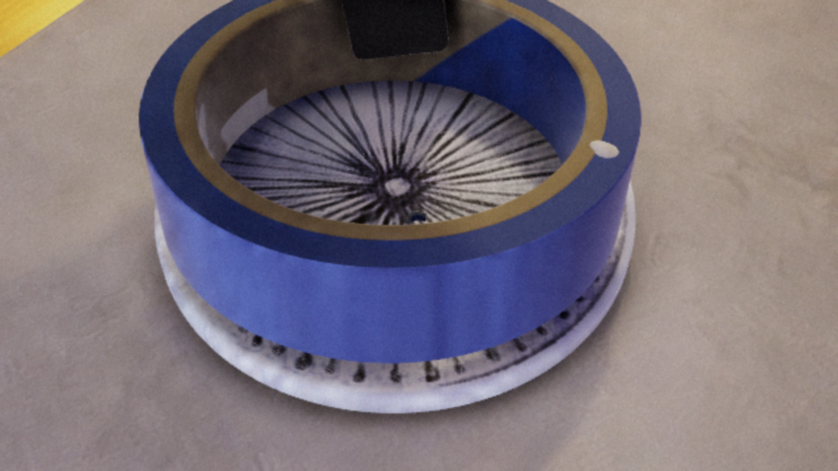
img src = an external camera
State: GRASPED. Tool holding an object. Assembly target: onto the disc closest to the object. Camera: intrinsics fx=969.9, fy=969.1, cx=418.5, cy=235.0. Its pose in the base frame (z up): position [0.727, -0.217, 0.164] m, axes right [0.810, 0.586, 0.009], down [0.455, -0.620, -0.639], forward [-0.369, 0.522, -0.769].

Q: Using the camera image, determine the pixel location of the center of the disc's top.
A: (395, 188)

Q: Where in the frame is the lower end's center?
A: (392, 184)

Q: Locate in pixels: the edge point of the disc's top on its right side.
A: (634, 185)

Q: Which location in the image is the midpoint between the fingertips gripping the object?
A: (400, 24)

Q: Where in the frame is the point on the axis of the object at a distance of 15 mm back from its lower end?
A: (391, 127)

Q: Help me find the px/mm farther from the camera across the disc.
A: 3.4

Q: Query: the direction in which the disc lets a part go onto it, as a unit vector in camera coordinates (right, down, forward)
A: [-0.01, 0.64, 0.77]

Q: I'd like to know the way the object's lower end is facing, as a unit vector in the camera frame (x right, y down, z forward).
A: [-0.01, 0.71, 0.70]

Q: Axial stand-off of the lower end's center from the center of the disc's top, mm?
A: 6.6 mm

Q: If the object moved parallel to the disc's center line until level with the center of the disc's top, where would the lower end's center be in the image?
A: (392, 205)

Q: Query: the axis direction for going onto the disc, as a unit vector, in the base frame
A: [0.00, 0.00, -1.00]

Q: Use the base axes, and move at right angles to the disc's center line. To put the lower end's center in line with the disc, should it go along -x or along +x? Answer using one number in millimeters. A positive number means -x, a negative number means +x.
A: 2.3

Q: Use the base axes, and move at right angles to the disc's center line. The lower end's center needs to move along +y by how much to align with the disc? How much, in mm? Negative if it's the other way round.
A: 4.3

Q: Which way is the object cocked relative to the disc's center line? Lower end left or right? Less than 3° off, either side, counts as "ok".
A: ok

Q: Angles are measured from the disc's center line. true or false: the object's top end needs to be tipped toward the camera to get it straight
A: true

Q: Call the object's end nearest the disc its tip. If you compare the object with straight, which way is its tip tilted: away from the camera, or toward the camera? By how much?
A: Toward the camera, 6 degrees

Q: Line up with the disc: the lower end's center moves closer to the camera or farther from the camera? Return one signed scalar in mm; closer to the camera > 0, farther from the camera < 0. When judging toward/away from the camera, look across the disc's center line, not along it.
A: -4.7

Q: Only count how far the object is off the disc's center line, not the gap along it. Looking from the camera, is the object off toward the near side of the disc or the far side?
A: Near side
